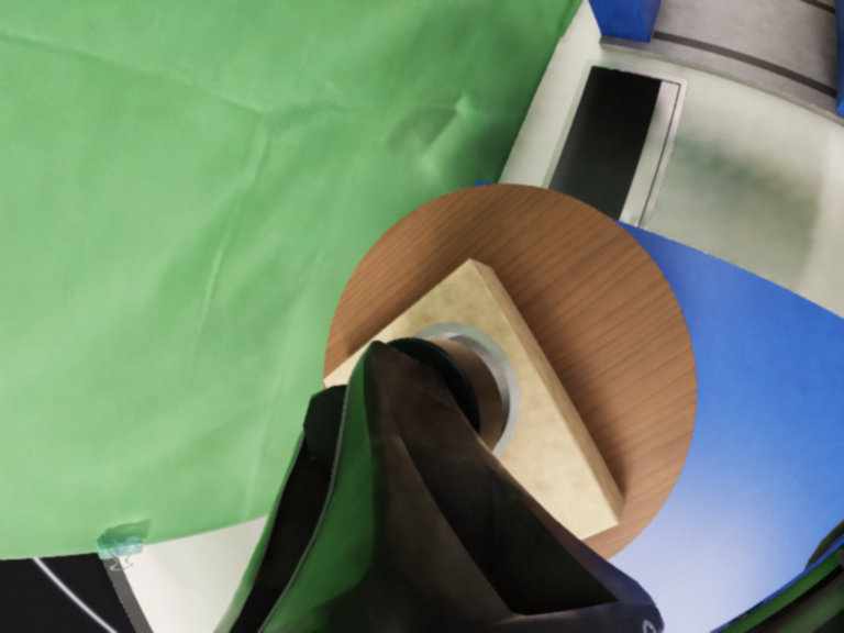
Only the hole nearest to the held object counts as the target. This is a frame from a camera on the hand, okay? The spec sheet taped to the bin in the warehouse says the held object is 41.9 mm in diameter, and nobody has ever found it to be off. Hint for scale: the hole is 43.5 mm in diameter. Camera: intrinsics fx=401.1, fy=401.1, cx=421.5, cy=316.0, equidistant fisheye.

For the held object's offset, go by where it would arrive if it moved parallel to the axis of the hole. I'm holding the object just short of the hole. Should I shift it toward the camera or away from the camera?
I should shift it away from the camera.
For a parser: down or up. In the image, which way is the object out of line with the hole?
down
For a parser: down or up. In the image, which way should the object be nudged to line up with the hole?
up
